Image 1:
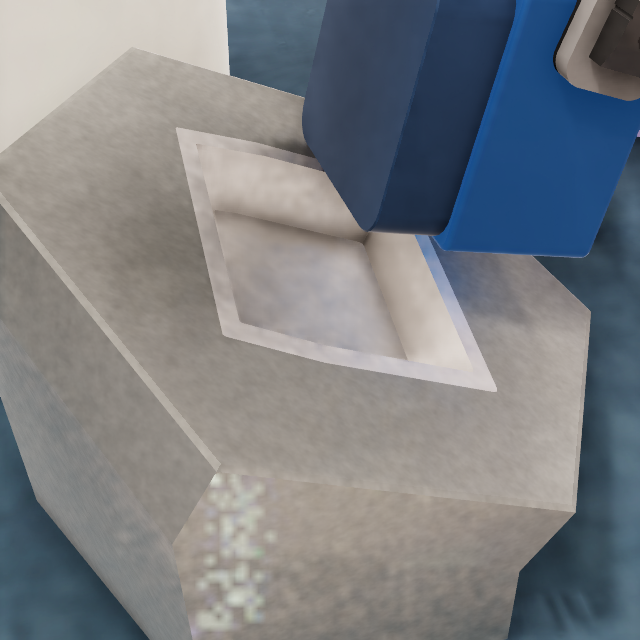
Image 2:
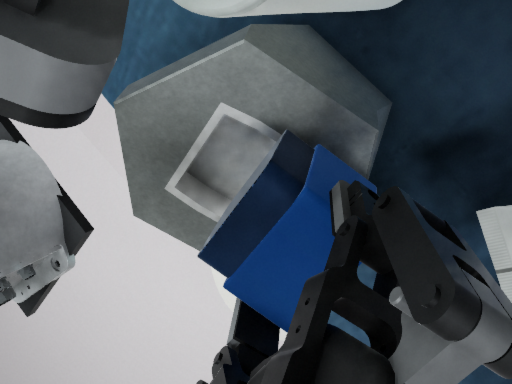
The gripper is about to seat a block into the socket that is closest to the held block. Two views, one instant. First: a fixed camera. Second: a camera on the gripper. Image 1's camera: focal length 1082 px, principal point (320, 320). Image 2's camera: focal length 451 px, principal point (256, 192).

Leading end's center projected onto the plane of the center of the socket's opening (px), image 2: (299, 184)
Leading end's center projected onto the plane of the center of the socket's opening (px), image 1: (410, 227)
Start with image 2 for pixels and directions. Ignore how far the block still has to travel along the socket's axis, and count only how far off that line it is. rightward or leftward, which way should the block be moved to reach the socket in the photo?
leftward
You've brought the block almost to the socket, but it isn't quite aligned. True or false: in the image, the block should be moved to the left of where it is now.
True
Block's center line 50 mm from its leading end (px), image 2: (284, 242)
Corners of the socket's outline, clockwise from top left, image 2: (226, 110), (316, 167), (252, 235), (172, 189)
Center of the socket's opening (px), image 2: (241, 179)
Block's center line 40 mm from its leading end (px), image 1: (479, 40)
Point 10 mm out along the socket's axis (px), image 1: (348, 218)
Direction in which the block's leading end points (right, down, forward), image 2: [0.21, -0.40, 0.89]
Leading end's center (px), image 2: (297, 197)
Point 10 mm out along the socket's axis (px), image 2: (237, 189)
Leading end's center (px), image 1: (432, 191)
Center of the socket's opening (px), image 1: (329, 250)
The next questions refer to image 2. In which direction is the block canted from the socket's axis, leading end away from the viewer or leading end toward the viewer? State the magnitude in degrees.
Away, 14°
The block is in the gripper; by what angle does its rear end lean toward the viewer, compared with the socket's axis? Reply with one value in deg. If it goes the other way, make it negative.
+14
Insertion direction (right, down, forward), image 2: [0.15, -0.61, 0.78]
